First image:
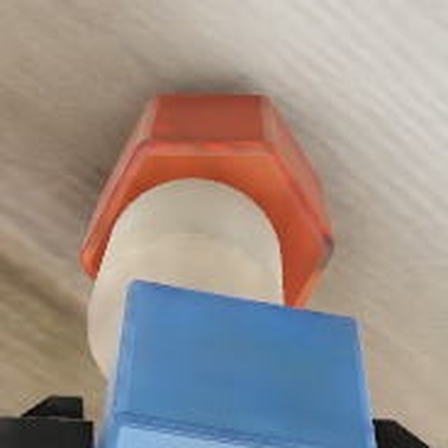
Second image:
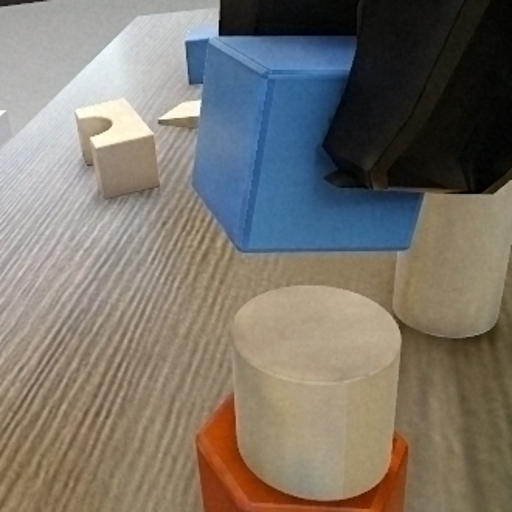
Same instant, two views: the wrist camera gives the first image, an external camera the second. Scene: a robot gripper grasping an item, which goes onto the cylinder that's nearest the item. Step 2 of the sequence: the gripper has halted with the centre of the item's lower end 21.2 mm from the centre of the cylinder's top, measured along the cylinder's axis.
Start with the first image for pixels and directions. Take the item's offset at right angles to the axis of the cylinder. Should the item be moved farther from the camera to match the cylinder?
Yes

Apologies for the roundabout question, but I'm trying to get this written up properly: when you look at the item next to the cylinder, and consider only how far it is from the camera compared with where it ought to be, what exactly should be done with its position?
Move it farther from the camera
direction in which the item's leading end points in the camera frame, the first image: [0.00, -0.58, 0.81]
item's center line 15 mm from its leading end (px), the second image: (304, 134)
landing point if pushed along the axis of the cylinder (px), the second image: (291, 312)

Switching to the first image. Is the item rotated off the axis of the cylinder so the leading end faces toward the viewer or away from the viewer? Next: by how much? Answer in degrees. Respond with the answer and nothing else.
12 deg toward

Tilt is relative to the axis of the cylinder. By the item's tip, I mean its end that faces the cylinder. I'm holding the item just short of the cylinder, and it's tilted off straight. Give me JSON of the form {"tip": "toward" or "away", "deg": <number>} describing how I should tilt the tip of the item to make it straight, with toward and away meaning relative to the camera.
{"tip": "away", "deg": 12}
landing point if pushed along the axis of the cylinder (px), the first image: (224, 325)
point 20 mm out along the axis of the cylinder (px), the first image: (180, 383)
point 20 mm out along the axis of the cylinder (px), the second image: (311, 234)
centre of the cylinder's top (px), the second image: (311, 328)
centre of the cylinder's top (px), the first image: (185, 329)
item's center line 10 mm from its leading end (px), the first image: (223, 431)
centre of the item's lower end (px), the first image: (223, 384)
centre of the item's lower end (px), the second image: (288, 216)

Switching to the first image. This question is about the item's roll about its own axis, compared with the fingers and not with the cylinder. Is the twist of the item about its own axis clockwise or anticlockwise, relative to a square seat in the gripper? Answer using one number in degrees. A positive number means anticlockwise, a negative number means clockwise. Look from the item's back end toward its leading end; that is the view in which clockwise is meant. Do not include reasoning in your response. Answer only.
-9
